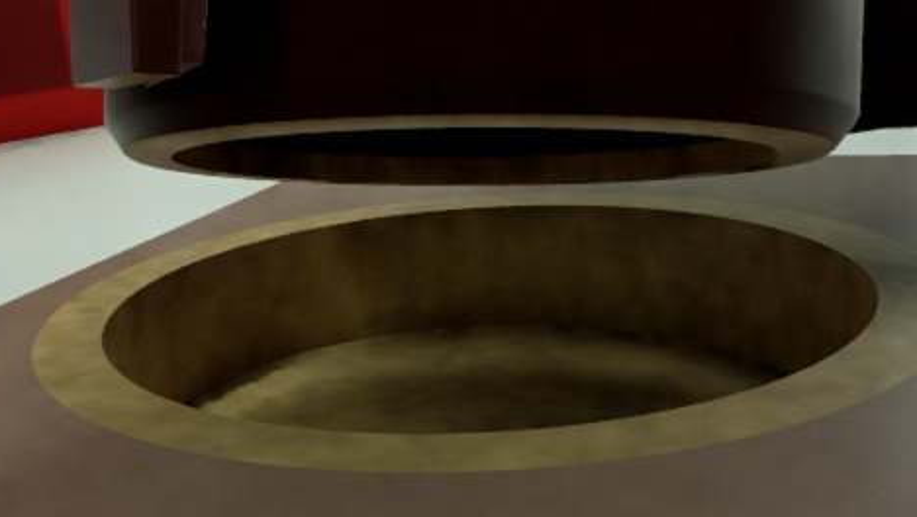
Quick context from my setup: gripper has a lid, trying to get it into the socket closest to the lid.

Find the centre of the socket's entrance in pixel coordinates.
(470, 289)
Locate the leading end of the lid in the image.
(465, 162)
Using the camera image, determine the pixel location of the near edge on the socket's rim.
(478, 432)
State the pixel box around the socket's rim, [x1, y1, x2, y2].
[104, 205, 875, 434]
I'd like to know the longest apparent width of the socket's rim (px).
773
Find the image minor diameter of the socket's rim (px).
224
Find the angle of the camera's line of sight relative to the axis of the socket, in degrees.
74
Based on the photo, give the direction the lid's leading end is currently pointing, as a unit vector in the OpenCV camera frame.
[-0.01, 1.00, 0.06]
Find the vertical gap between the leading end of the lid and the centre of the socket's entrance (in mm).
15
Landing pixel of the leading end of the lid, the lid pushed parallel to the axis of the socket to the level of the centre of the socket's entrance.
(472, 290)
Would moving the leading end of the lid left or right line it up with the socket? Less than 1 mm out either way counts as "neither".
neither
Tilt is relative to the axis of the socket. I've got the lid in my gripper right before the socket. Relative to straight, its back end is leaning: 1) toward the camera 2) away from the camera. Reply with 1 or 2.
2
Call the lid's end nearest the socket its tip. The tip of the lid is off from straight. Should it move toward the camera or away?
away
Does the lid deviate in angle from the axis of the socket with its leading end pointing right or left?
Left
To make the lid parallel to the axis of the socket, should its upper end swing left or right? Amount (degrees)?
4 deg left
